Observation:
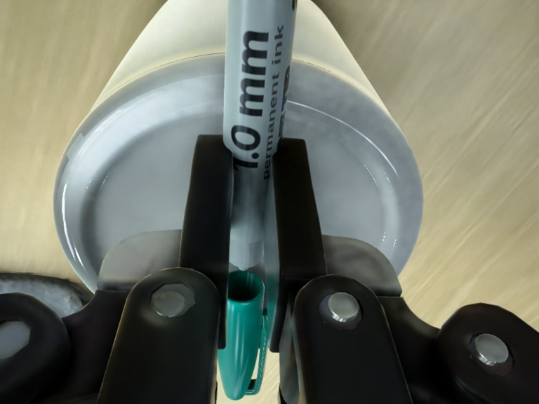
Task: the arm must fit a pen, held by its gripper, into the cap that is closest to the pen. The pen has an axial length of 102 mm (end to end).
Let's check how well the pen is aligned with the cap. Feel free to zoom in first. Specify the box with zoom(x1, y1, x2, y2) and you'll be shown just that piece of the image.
zoom(130, 150, 320, 340)
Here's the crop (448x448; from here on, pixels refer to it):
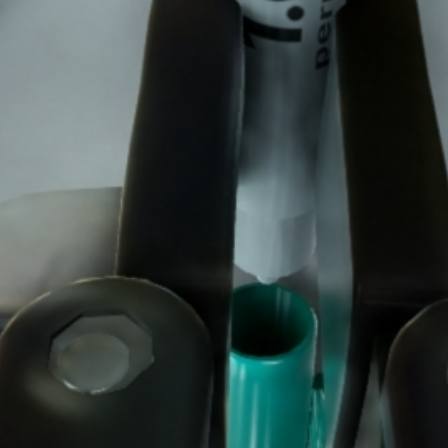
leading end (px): (267, 278)
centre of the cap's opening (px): (262, 320)
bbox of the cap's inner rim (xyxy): [214, 286, 310, 356]
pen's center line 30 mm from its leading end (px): (281, 81)
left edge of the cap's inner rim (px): (214, 318)
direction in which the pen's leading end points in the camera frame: [-0.08, 0.69, 0.72]
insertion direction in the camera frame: [-0.07, 0.80, 0.60]
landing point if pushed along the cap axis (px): (265, 322)
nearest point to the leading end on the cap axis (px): (265, 276)

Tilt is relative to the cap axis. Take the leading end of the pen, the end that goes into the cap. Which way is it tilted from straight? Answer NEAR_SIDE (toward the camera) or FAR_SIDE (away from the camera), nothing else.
FAR_SIDE

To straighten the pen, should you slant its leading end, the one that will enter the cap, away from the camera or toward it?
toward

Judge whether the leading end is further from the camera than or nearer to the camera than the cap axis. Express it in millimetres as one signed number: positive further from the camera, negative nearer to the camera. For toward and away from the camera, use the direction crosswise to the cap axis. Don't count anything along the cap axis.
-0.3

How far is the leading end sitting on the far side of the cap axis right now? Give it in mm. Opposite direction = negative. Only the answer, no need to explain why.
-0.3
